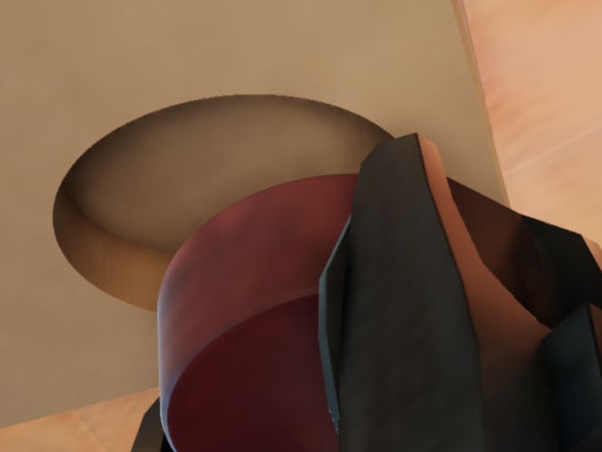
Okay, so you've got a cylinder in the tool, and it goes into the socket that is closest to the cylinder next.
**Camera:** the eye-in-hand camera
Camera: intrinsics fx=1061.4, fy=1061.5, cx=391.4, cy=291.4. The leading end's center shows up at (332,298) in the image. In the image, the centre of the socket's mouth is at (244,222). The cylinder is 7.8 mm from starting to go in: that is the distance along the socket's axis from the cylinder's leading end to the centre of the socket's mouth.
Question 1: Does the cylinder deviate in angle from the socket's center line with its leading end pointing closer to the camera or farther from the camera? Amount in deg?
farther, 9 degrees
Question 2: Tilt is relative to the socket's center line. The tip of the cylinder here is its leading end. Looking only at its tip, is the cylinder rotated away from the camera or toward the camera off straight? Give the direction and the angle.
Away from the camera, 9°
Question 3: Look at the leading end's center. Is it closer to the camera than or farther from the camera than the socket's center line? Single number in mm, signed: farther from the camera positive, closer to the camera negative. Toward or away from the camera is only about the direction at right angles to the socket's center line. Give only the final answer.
7
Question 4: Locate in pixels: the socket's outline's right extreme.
(423,200)
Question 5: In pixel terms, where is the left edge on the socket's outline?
(58,245)
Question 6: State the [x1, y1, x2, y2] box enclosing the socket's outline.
[52, 94, 423, 319]
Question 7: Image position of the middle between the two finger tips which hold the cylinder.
(347,331)
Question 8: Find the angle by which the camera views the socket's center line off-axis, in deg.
53 degrees
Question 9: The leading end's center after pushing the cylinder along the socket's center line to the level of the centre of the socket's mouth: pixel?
(324,244)
